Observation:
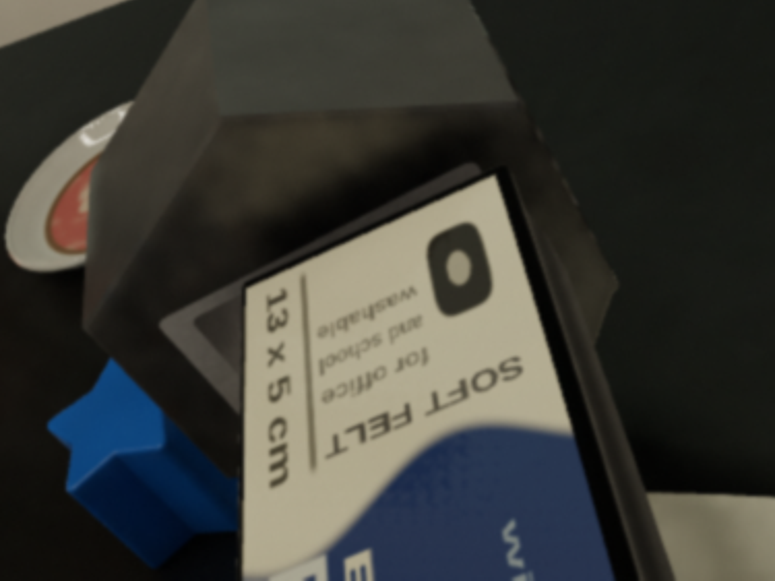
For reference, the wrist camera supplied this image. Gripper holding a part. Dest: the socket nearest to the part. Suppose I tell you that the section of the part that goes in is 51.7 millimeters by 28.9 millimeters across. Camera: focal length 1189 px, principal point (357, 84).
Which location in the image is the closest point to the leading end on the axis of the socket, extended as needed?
(368, 339)

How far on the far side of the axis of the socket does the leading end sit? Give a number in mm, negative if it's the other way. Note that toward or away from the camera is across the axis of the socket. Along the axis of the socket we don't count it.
-13

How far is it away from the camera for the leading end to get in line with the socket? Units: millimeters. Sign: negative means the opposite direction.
+13

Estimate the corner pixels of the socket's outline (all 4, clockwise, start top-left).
(190, 320), (454, 184), (523, 296), (276, 418)

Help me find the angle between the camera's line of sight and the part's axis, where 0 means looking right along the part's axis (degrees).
40

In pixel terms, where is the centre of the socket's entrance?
(360, 308)

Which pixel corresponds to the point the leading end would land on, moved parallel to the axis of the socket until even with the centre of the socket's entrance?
(396, 246)

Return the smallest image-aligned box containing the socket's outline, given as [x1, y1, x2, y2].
[190, 184, 523, 418]

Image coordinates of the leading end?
(405, 276)

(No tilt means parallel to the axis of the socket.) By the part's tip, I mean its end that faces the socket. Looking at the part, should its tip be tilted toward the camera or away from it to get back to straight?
toward

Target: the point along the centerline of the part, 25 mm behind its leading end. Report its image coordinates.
(422, 377)

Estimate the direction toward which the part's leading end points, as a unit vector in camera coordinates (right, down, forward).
[-0.08, -0.51, 0.86]

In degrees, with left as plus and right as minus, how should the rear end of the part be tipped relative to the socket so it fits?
-4°

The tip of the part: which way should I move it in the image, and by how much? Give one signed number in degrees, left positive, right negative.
4°

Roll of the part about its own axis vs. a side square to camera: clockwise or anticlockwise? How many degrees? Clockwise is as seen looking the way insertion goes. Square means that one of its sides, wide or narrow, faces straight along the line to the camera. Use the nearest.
18° anticlockwise

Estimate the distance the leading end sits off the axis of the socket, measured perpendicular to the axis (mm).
16
